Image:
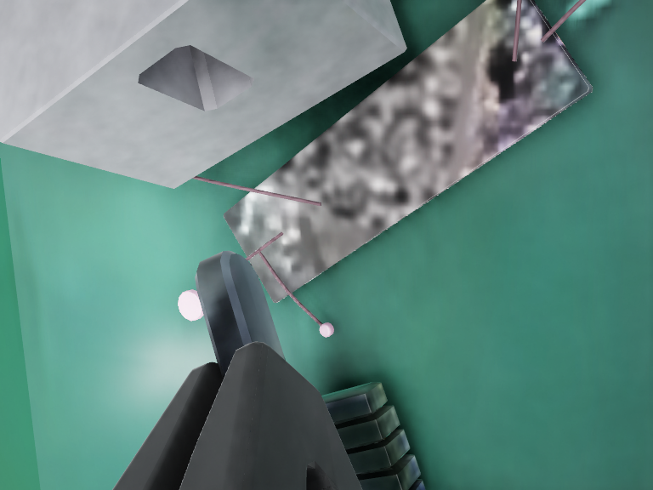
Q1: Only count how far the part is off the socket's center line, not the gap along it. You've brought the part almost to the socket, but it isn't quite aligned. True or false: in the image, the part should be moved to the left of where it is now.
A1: False
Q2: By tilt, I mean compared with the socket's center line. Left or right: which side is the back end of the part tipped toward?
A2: Right
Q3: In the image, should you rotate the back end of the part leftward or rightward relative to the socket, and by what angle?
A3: Leftward, 3.8°
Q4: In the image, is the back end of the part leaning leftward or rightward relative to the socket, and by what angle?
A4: Rightward, 3.8°
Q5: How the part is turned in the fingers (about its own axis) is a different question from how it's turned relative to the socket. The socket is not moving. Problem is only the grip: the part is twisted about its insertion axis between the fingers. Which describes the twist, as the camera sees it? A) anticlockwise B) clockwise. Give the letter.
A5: B
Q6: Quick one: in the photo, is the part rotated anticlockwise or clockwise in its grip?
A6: It's rotated clockwise in its grip.
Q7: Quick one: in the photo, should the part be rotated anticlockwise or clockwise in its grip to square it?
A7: It should be rotated anticlockwise in its grip.
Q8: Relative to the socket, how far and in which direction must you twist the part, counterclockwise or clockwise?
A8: Twist it 13.9° counterclockwise.
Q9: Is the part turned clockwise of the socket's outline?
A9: Yes.
